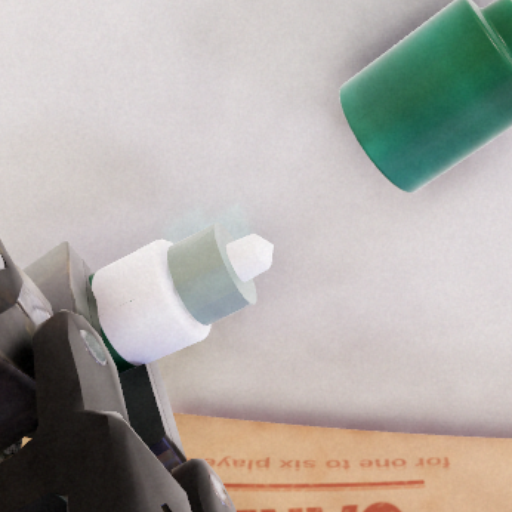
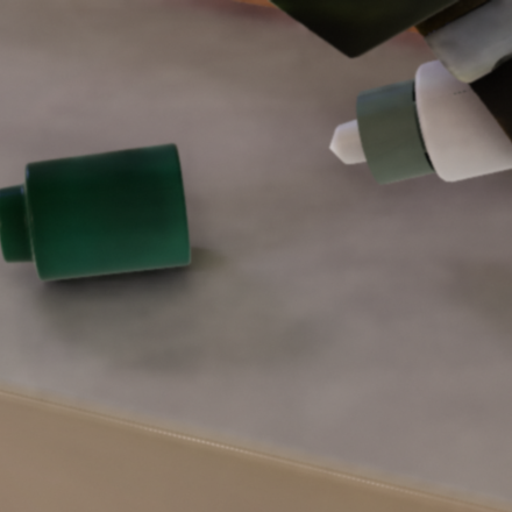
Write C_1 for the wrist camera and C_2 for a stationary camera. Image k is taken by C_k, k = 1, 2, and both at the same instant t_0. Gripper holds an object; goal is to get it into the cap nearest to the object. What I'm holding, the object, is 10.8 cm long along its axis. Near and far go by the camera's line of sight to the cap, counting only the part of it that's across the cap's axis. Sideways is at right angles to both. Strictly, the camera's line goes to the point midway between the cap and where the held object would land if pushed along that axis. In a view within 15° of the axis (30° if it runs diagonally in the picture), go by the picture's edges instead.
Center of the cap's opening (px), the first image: [378, 138]
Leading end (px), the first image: [273, 245]
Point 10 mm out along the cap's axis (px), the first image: [327, 174]
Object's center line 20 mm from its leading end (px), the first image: [165, 296]
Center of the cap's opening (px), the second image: [183, 203]
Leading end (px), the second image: [329, 147]
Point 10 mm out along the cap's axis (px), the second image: [249, 195]
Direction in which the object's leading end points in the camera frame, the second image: [-0.92, 0.20, 0.34]
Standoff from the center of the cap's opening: 23 mm
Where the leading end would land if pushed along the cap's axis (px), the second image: [179, 166]
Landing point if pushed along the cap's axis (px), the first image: [389, 169]

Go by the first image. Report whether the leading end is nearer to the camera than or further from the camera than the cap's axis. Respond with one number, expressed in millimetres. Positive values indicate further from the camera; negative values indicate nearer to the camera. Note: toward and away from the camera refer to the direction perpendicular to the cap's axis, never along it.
-4

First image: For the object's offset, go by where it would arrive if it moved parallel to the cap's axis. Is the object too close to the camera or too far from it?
Too close

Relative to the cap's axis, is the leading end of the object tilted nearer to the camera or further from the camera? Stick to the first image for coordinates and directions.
Further

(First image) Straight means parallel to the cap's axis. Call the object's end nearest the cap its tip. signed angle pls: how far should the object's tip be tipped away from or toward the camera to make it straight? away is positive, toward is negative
-20.0°

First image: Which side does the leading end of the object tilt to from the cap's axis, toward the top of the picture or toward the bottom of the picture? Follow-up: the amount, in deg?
Down, 7.1 degrees

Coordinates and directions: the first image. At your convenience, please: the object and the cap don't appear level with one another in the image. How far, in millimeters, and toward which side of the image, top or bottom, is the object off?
Toward the bottom, 4 mm

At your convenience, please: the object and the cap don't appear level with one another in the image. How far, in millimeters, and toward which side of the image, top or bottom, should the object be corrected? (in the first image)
Toward the top, 4 mm

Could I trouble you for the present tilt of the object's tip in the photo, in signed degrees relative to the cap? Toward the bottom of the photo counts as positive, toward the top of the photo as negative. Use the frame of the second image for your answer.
+5.8°

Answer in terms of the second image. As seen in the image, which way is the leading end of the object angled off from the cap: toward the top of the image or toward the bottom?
bottom
